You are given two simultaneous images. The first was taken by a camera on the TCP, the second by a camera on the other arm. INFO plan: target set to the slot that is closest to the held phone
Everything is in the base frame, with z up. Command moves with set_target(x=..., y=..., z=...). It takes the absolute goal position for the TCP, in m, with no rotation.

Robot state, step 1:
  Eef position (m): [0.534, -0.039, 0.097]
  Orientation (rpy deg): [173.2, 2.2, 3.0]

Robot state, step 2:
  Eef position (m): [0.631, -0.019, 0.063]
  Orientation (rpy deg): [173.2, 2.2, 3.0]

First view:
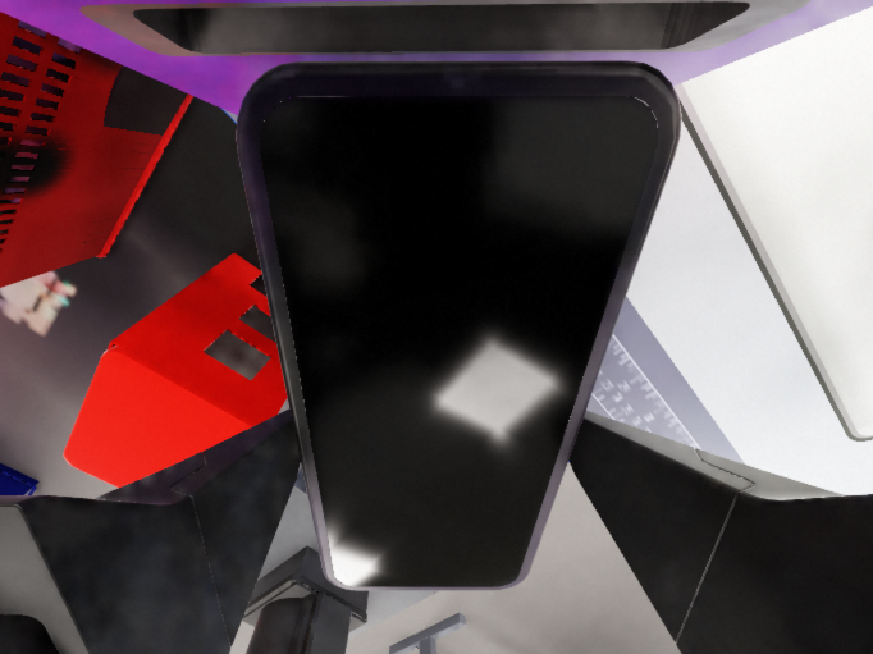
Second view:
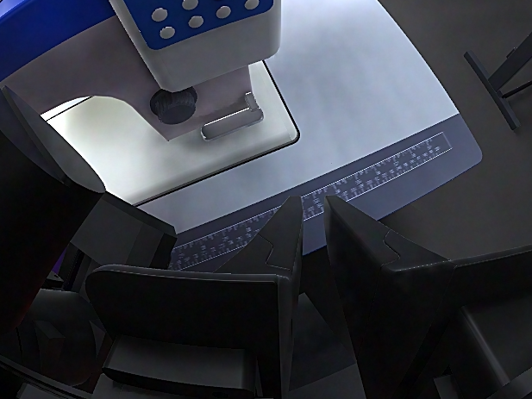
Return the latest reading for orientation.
[173.2, 2.2, 3.0]
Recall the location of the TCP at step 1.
[0.534, -0.039, 0.097]
